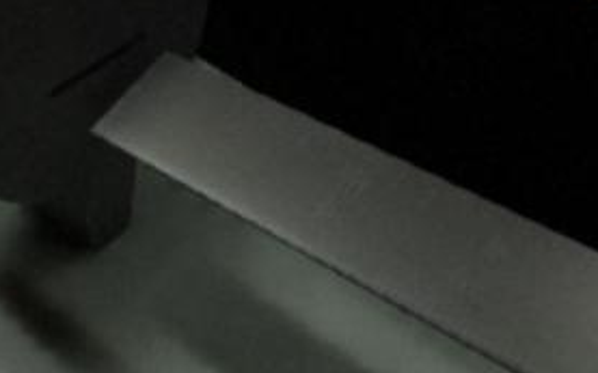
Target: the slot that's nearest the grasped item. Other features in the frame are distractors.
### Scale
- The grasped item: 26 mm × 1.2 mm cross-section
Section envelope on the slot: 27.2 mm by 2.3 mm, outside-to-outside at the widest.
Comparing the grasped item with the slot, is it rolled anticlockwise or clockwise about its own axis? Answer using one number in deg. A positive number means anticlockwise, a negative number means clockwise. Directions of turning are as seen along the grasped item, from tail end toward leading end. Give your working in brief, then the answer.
Across its leading end, its midline runs from (89, 132) to (166, 51)
Matched to the slot, that would run from (86, 123) to (167, 60)
So it's rolled about 11° anticlockwise
Answer: 11
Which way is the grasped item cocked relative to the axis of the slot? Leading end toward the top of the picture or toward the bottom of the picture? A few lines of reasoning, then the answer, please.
Leading end at (129, 90)
50 mm back along its center line: (336, 196)
If it were straight, that would be at (320, 222)
The difference has a component of 29.9 px toward the top of the picture
At about 5.51 px/mm, that's 29.9 / 5.51 = 5.4 mm
Its tail end leans asin(5.4 / 50) = 6° that way, so its leading end points toward the bottom of the picture
Answer: down
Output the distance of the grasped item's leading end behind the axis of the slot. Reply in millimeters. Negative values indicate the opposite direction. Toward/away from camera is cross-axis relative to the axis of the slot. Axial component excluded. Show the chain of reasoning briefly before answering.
Leading end at (129, 90), slot at (99, 64)
Gap along the axis ≈ 8.7 mm
Pushed straight in, it lands at (100, 71)
Its miss has a component of 5.2 px away from the viewer
Scale that way ≈ 2.79 px/mm
Offset = 5.2 / 2.79 = 1.9 mm
Answer: 1.9
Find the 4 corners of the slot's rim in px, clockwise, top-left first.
(49, 91), (143, 31), (143, 40), (50, 99)
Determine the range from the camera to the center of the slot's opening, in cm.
14.7 cm
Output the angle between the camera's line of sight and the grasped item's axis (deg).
57 degrees
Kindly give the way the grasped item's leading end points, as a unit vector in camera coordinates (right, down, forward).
[-0.79, -0.46, 0.40]
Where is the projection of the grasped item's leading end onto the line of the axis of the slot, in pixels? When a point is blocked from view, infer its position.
(127, 84)
